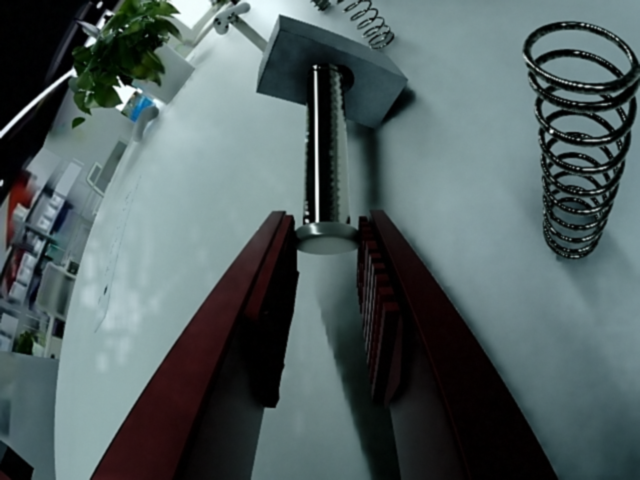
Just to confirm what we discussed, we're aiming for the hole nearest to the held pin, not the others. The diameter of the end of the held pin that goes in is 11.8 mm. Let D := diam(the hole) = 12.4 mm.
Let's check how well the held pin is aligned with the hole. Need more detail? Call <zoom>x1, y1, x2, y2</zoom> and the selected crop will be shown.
<zoom>250, 0, 420, 170</zoom>
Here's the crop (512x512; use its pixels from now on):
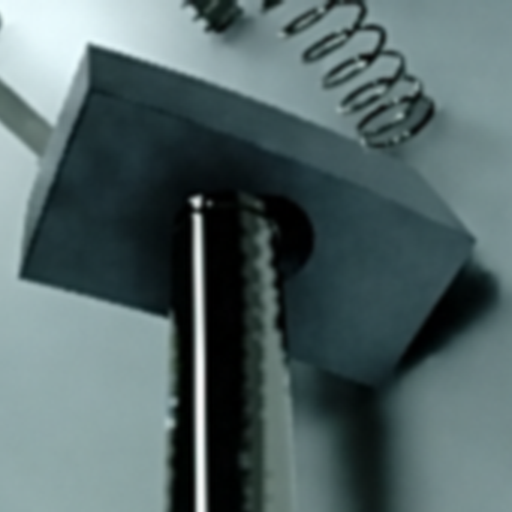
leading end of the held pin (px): (226, 228)
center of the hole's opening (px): (262, 242)
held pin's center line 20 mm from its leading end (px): (227, 358)
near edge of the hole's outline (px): (245, 197)
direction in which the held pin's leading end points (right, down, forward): [0.00, -0.95, 0.30]
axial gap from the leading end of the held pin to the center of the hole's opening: 0.25 cm
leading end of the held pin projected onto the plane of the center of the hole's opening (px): (223, 220)
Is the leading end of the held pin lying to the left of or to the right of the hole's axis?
left
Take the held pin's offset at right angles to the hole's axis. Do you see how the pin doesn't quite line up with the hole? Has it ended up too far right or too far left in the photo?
It's ended up too far left.
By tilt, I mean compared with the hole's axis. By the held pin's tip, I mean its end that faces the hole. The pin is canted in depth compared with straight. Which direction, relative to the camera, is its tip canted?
Toward the camera
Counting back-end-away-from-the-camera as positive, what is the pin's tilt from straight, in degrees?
14 degrees
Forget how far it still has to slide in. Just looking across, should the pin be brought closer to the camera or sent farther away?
farther away
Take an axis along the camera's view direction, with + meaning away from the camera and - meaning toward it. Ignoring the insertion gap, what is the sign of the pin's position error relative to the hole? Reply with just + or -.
-
